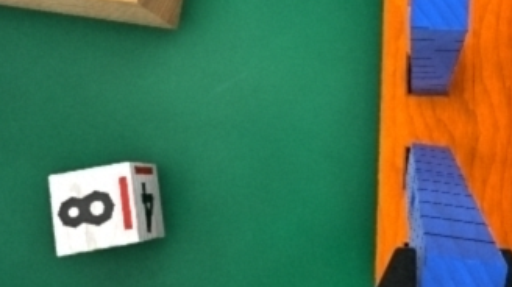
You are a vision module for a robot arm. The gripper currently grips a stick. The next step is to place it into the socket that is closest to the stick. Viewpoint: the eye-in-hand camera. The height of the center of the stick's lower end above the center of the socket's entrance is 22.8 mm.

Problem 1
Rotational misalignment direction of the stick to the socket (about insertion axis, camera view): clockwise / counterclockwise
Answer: clockwise
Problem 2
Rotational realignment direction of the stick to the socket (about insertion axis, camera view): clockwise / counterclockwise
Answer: counterclockwise
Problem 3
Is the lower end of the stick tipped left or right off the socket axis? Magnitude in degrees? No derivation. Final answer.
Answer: left, 1 degree
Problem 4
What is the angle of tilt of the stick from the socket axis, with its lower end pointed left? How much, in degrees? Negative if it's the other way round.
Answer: 1
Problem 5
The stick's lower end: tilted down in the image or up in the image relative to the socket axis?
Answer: up
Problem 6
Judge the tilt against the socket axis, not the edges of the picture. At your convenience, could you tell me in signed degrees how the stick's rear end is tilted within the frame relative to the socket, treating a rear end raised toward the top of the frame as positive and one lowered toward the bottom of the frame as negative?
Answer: -11°
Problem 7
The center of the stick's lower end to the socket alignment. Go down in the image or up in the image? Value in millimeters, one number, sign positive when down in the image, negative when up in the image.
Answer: 1
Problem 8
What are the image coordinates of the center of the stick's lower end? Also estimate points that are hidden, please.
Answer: (428, 164)
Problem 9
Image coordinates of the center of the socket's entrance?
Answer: (425, 167)
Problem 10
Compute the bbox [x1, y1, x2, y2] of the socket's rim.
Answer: [404, 145, 447, 189]
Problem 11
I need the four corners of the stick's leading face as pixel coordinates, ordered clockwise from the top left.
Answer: (411, 141), (450, 147), (444, 186), (405, 180)
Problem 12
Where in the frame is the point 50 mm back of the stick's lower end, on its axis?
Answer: (434, 192)
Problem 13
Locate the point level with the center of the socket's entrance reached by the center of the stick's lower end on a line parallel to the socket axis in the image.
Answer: (426, 165)
